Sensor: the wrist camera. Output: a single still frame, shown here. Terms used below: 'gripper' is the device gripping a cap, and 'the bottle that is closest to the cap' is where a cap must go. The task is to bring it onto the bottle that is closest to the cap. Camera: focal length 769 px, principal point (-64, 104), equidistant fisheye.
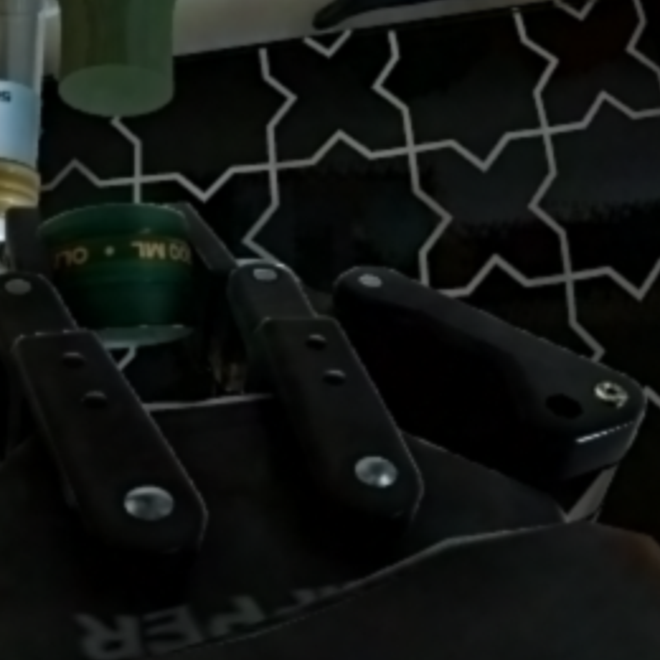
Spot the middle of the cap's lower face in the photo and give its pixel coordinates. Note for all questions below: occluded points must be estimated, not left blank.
(111, 225)

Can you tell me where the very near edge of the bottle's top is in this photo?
(116, 64)

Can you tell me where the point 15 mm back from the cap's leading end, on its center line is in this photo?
(116, 298)

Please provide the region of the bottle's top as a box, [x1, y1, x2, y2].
[58, 64, 174, 116]

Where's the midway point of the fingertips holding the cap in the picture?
(95, 244)

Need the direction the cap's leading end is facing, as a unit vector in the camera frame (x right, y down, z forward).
[0.00, -0.90, 0.44]

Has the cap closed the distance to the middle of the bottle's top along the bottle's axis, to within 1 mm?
no

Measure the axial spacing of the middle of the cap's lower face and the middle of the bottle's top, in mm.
30.0 mm

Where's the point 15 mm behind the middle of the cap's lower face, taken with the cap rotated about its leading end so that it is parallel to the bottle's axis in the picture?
(107, 298)

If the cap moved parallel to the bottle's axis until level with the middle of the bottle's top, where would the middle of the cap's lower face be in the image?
(115, 91)

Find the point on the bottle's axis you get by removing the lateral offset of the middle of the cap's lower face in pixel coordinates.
(112, 225)

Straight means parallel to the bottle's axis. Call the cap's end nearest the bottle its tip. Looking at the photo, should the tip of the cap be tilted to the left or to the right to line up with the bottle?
To the right.

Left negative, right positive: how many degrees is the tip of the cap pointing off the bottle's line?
-6.5°
